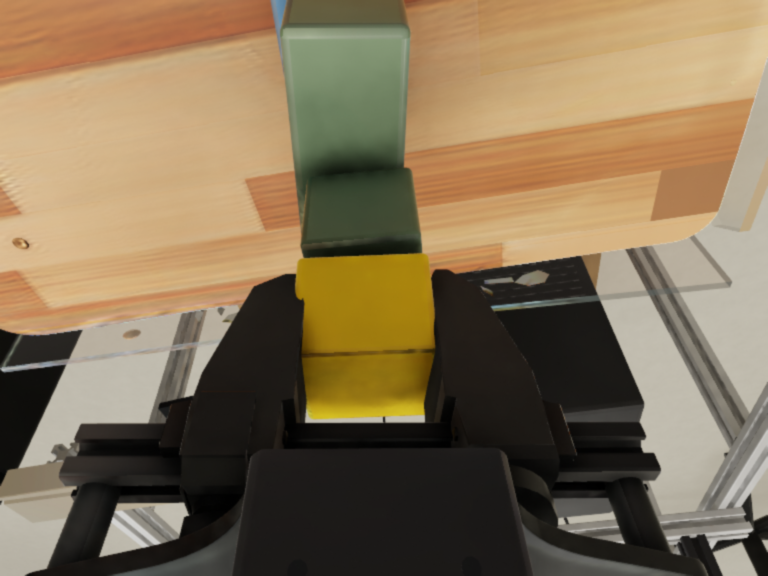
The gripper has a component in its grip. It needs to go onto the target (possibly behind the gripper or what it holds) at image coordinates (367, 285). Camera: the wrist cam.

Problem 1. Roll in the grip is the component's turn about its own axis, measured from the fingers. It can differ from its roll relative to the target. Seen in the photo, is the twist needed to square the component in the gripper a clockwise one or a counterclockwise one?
It's a clockwise twist.
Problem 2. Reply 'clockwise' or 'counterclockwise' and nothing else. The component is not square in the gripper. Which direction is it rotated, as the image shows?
counterclockwise
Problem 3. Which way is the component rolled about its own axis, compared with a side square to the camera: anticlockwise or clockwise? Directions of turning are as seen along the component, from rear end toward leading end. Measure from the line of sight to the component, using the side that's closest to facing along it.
Anticlockwise
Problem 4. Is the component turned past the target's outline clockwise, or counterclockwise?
clockwise
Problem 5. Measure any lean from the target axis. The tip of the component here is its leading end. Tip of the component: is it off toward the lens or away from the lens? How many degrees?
Toward the lens, 6°
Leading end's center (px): (366, 293)
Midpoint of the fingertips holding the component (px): (366, 305)
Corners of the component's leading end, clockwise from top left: (296, 256), (429, 251), (425, 325), (313, 330)
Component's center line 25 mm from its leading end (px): (367, 383)
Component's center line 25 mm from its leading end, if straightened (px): (367, 376)
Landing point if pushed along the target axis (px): (366, 285)
